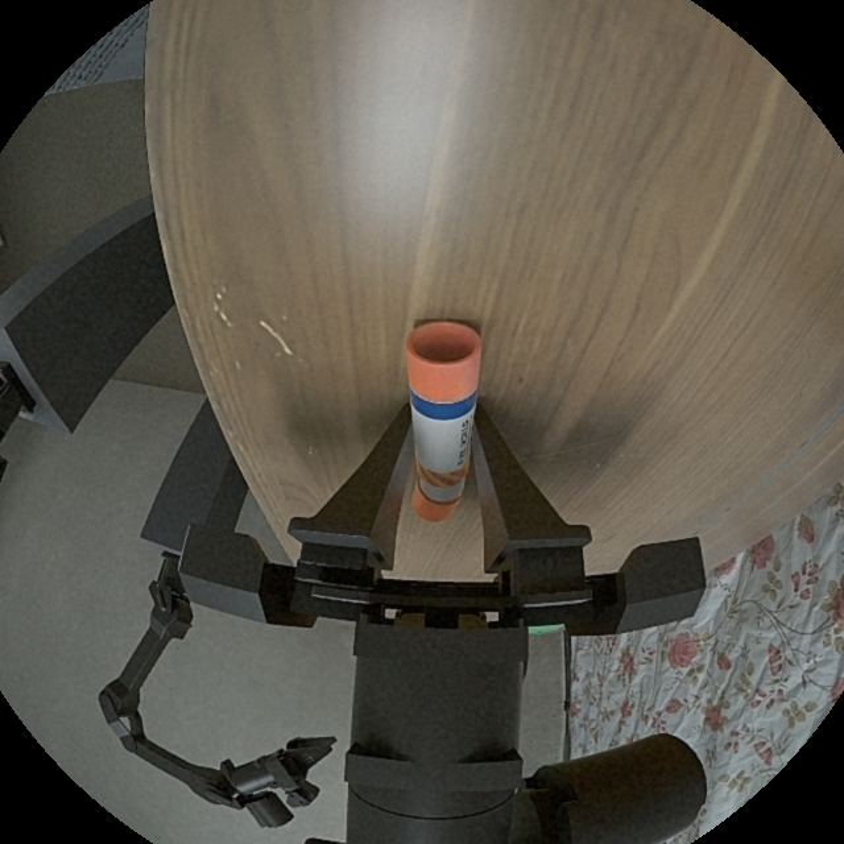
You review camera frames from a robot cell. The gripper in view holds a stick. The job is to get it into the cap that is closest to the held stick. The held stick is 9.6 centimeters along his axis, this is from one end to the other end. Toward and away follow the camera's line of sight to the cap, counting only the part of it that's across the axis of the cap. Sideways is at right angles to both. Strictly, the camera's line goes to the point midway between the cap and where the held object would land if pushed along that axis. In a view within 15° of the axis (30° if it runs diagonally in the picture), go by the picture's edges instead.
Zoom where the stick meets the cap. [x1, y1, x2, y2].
[350, 350, 560, 560]
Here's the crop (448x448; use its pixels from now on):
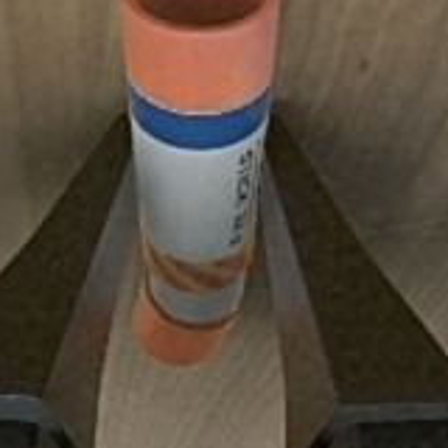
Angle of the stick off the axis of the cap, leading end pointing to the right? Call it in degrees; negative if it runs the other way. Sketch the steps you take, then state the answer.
Leading end at x=197, y=282
50 mm back along its center line: x=198, y=161
If it were straight, that would be at x=247, y=162
The difference has a component of 45.2 px to the left
At about 4.75 px/mm, that's 45.2 / 4.75 = 9.5 mm
Its back end leans asin(9.5 / 50) = 11° that way, so its leading end points to the right
So: 11
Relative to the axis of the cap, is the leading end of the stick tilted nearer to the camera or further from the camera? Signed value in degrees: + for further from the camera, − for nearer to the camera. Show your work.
Leading end at x=197, y=282
50 mm back along its center line: x=198, y=161
If it were straight, that would be at x=247, y=162
The difference has a component of 13.8 px nearer to the camera
At about 3.51 px/mm, that's 13.8 / 3.51 = 3.9 mm
Its back end leans asin(3.9 / 50) = 4° that way, so its leading end points further from the camera
So: 4
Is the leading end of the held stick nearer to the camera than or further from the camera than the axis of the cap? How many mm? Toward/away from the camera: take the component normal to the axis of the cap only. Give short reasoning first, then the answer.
Leading end at x=197, y=282, cap at x=194, y=286
Gap along the axis ≈ 5.0 mm
Pushed straight in, it lands at x=193, y=291
Its miss has a component of 5.1 px nearer to the camera
Scale that way ≈ 3.11 px/mm
Offset = 5.1 / 3.11 = 1.6 mm
So: 1.6 mm nearer
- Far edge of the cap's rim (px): x=209, y=251
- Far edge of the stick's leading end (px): x=212, y=245
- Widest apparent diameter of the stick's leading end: 93 px
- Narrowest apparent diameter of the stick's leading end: 79 px
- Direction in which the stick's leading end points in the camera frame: [0.04, 0.65, 0.76]
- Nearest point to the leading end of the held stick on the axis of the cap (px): x=198, y=277
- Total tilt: 12°
